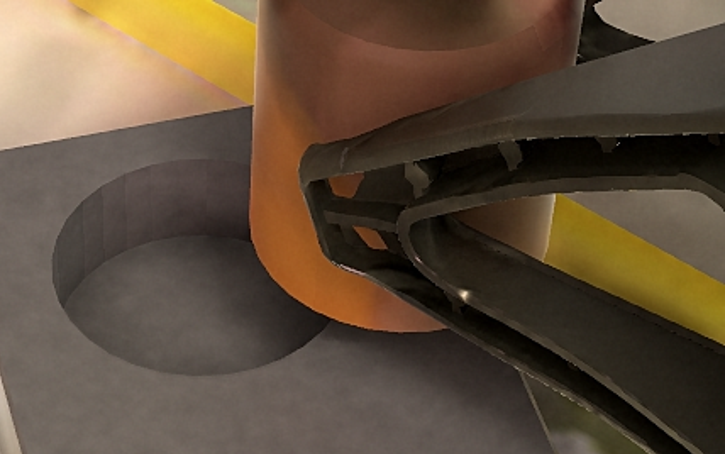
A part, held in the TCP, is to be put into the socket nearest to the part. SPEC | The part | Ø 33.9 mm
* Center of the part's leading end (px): (398, 222)
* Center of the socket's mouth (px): (200, 263)
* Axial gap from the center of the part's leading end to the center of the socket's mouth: 7.4 mm
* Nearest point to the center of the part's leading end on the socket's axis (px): (200, 218)
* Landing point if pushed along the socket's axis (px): (395, 267)
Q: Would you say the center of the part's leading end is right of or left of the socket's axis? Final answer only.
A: Right
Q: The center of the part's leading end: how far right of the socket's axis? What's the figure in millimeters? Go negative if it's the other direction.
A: 22.5
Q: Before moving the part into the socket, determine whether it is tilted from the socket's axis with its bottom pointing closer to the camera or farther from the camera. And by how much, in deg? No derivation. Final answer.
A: 1 deg closer
